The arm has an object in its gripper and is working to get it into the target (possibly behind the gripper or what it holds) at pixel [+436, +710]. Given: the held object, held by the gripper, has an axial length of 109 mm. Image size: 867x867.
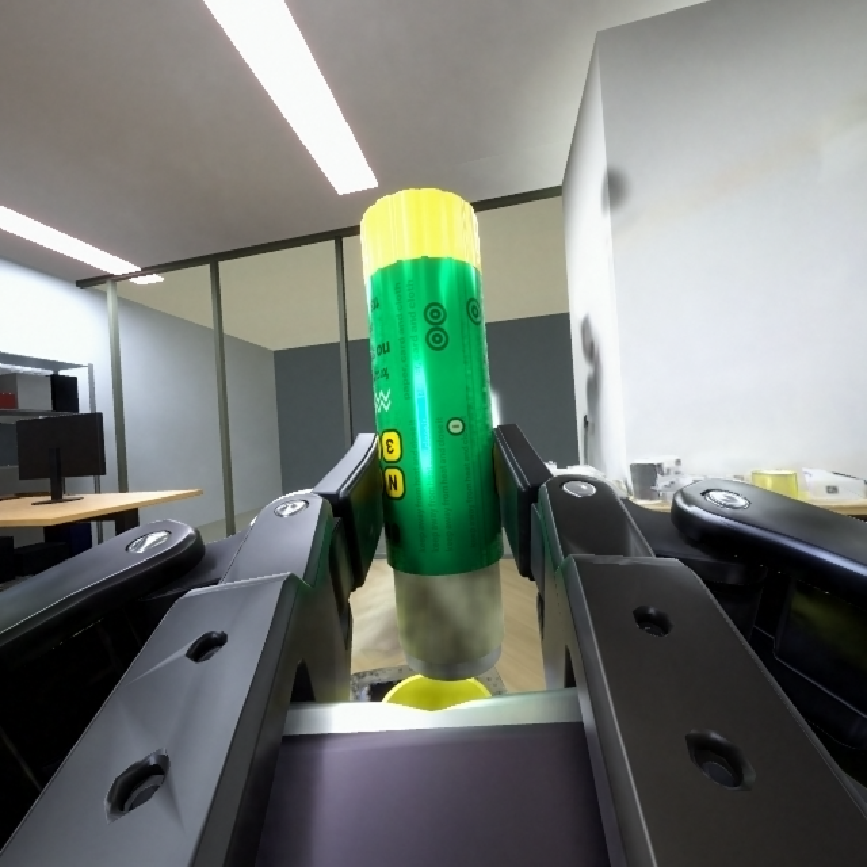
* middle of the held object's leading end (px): (452, 650)
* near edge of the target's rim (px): (437, 760)
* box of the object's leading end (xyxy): [404, 624, 501, 683]
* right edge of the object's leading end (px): (501, 645)
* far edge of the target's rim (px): (435, 674)
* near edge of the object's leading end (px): (456, 683)
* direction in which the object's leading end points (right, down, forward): [0.08, 1.00, -0.02]
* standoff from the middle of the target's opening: 15.1 mm
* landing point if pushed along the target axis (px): (456, 709)
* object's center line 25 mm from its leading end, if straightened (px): (446, 552)
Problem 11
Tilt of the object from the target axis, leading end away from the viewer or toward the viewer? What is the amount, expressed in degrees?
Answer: 0 degrees
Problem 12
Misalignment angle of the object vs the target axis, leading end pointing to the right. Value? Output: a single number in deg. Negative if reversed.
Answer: +1
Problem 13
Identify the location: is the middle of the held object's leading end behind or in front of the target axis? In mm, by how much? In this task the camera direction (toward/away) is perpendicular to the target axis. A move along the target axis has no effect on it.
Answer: 0.1 mm in front
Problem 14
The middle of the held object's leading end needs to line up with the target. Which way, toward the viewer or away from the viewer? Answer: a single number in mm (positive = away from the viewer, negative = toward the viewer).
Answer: +0.1
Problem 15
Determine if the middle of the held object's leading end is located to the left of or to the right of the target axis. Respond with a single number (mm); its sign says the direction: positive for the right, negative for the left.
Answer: +5.3
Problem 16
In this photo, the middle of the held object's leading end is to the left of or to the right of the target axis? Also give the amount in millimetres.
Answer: 5.3 mm right
